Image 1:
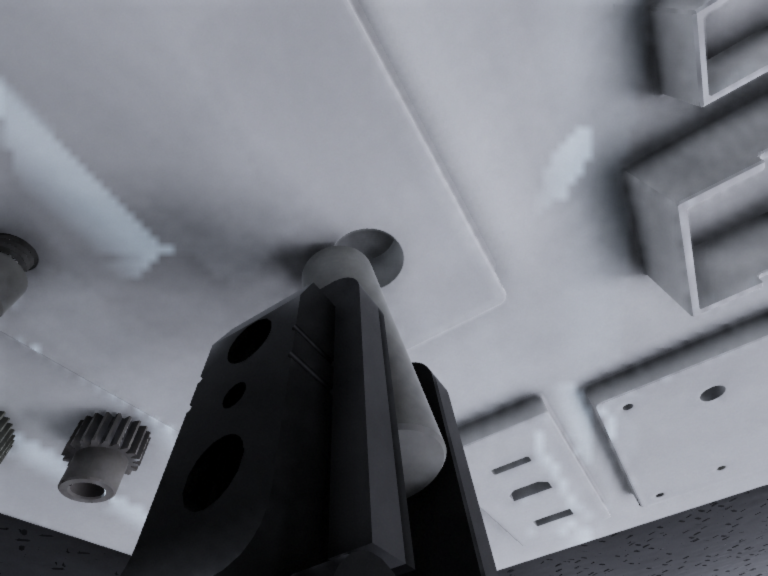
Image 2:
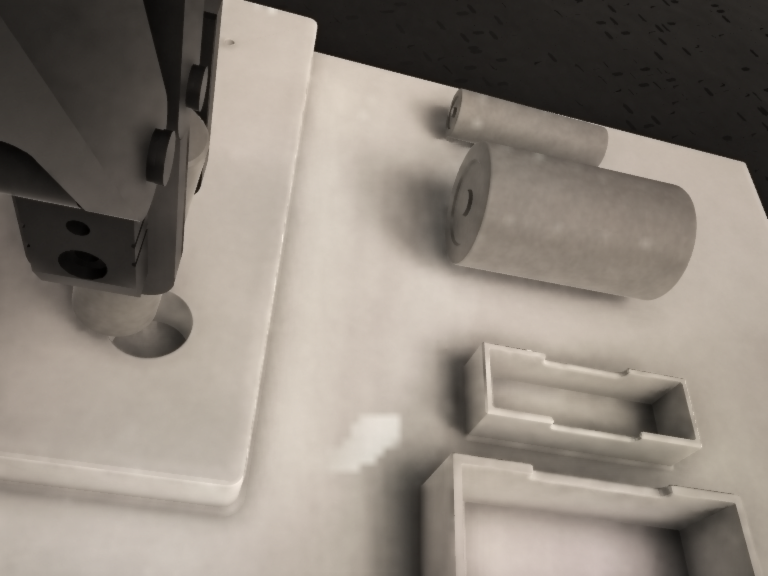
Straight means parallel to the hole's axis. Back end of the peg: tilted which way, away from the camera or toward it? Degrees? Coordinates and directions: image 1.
Toward the camera, 5°

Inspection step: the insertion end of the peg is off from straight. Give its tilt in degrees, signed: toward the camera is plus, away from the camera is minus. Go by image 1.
-5°

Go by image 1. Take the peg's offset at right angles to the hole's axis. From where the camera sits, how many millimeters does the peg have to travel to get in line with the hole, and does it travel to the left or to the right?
7 mm, to the right

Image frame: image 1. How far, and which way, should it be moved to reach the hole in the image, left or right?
7 mm right

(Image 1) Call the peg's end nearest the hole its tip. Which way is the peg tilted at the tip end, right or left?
Left

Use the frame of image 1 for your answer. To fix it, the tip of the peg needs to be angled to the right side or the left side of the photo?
It needs to be angled to the right side.

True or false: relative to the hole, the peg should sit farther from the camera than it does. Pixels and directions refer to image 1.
False

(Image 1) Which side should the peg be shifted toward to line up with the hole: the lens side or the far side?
the lens side
